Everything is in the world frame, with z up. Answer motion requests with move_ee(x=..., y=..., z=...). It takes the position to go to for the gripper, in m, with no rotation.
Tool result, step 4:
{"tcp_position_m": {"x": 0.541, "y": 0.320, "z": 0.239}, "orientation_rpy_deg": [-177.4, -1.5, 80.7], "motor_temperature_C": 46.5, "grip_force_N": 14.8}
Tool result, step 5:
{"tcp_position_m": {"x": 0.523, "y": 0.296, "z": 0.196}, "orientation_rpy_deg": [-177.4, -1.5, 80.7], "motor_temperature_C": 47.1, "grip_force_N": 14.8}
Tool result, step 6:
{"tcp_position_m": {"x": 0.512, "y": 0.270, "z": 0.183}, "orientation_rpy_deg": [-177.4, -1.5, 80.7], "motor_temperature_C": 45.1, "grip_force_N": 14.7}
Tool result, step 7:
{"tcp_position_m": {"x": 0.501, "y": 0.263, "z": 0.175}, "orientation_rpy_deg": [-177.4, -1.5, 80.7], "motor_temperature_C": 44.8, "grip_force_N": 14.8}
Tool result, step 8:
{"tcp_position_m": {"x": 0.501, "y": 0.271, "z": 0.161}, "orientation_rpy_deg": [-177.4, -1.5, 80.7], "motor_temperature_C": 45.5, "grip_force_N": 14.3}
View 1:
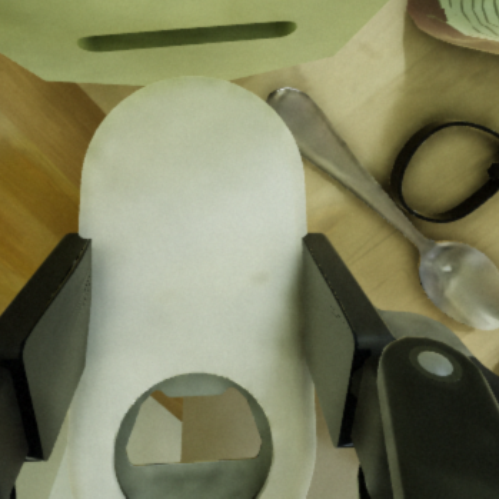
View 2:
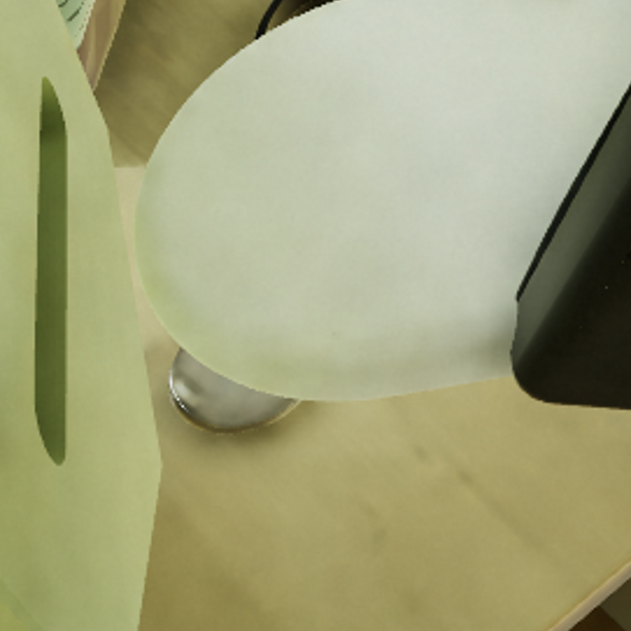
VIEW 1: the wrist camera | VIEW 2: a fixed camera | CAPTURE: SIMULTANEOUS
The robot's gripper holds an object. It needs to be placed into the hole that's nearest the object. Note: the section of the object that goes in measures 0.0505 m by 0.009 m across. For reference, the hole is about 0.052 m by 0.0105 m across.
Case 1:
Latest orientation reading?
[-177.4, -1.5, 80.7]

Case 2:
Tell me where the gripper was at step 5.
{"x": 0.523, "y": 0.296, "z": 0.196}

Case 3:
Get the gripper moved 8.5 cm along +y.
move_ee(x=0.501, y=0.356, z=0.161)
